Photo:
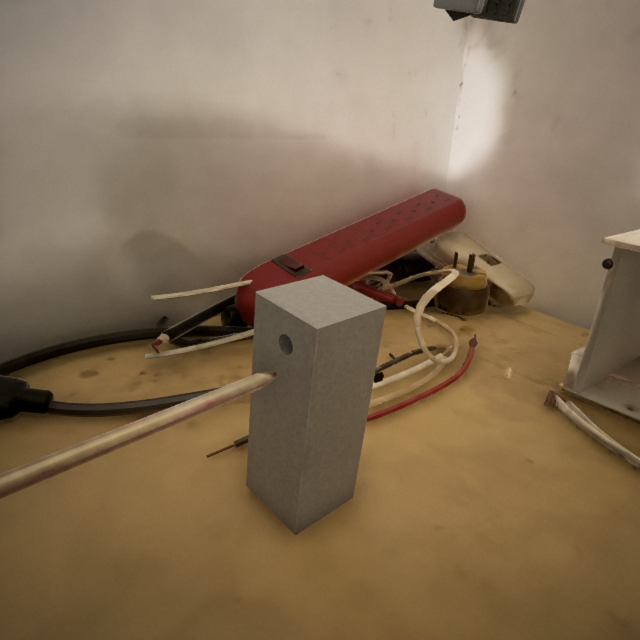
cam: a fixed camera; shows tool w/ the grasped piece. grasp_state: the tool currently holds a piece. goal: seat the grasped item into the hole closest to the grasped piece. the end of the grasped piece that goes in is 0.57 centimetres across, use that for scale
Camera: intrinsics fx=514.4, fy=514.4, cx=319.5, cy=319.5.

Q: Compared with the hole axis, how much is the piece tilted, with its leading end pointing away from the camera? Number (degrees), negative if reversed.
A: 6
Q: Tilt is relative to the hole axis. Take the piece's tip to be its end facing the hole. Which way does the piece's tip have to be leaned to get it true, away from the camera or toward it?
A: Toward
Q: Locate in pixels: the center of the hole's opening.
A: (285, 344)
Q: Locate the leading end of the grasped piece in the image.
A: (275, 374)
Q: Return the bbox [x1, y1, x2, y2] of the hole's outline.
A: [278, 333, 292, 354]
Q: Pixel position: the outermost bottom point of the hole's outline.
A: (289, 354)
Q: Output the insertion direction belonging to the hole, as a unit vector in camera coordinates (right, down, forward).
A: [0.73, -0.23, 0.64]
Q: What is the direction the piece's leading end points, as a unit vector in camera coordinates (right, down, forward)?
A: [0.66, -0.22, 0.71]
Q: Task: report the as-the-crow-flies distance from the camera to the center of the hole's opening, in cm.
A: 20.0 cm
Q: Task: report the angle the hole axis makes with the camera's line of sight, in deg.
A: 55°
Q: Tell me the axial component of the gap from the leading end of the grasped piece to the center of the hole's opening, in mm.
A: 7.9 mm
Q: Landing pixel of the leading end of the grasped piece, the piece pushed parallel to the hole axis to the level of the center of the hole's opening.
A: (291, 368)
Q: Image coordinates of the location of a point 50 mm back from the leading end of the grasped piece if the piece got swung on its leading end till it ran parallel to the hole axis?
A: (151, 421)
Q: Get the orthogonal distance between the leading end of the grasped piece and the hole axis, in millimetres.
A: 9.6 mm
